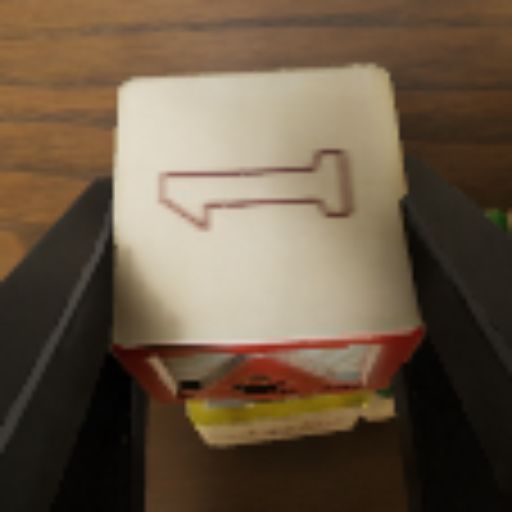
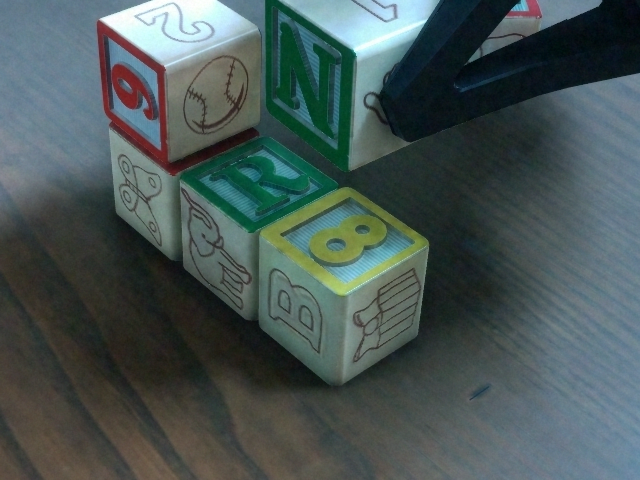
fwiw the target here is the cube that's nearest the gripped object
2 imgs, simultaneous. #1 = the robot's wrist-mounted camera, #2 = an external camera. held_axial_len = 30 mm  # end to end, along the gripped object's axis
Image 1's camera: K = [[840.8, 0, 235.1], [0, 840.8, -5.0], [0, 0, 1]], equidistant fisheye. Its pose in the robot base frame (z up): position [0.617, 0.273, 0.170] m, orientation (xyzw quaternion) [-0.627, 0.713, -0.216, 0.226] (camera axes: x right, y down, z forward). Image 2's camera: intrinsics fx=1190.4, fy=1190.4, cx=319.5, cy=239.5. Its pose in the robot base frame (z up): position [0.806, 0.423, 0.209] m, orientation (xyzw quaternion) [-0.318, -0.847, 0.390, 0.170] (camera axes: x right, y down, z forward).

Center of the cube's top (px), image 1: (270, 332)
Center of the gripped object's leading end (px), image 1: (265, 287)
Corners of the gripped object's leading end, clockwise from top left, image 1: (154, 190), (366, 178), (389, 390), (153, 402)
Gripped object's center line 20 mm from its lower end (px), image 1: (262, 233)
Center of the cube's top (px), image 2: (344, 237)
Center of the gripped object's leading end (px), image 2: (359, 120)
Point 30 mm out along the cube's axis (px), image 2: (351, 132)
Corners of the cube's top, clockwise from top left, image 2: (254, 231), (347, 183), (435, 242), (341, 298)
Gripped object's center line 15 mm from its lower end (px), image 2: (362, 61)
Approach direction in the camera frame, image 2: [-0.04, 0.77, 0.64]
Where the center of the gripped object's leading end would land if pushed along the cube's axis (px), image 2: (350, 235)
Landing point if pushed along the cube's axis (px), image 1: (269, 342)
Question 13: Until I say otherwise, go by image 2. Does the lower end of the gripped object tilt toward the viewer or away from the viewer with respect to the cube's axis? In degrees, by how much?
Away, 0.5°
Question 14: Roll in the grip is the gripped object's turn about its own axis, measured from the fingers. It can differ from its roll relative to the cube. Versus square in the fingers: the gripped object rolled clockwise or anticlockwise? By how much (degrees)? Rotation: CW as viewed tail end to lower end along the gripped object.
Clockwise, 0.6°
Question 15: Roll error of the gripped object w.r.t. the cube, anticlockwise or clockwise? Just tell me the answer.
Clockwise
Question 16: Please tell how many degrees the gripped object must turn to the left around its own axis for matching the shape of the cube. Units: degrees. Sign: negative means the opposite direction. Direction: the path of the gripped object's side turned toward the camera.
-4.4
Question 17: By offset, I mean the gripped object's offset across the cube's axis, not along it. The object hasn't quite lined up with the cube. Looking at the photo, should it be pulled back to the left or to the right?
It should be pulled back to the left.
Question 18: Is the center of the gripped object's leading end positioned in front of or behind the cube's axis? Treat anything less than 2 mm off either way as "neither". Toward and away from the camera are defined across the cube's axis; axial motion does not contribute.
neither
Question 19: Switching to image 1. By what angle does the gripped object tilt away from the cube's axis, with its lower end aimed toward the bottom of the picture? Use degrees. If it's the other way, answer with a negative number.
1.0
